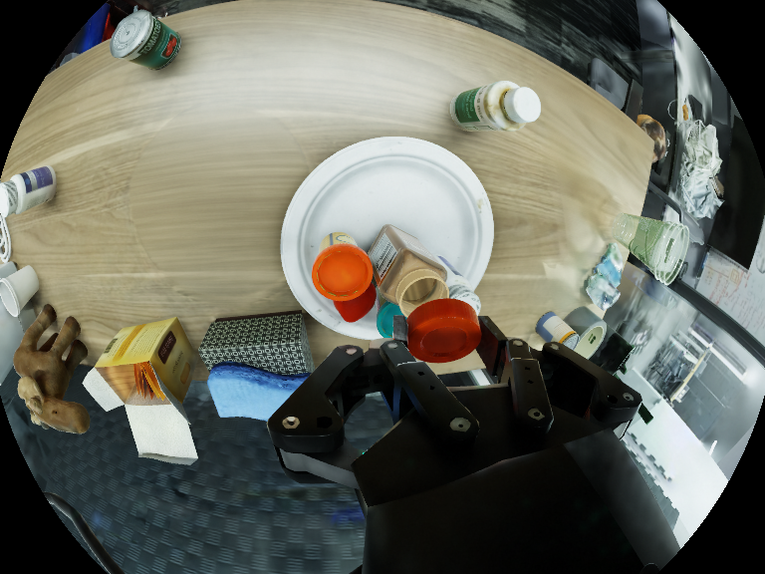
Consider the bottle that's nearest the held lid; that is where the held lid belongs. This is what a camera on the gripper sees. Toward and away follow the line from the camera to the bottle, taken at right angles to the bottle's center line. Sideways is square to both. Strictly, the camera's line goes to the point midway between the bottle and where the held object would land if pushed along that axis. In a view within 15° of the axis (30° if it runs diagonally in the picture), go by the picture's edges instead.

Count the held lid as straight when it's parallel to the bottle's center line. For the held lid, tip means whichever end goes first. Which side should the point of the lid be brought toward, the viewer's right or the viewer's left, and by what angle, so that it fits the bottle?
The viewer's left, 17°
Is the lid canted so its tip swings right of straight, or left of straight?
Right
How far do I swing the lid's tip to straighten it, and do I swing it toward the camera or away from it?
4°, away from the camera
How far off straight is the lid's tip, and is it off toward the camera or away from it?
4°, toward the camera
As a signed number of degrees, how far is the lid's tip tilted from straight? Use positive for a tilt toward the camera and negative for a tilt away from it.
+4°
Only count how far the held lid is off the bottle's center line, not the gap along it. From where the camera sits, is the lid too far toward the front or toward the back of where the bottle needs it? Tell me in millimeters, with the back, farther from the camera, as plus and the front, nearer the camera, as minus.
-2.2 mm
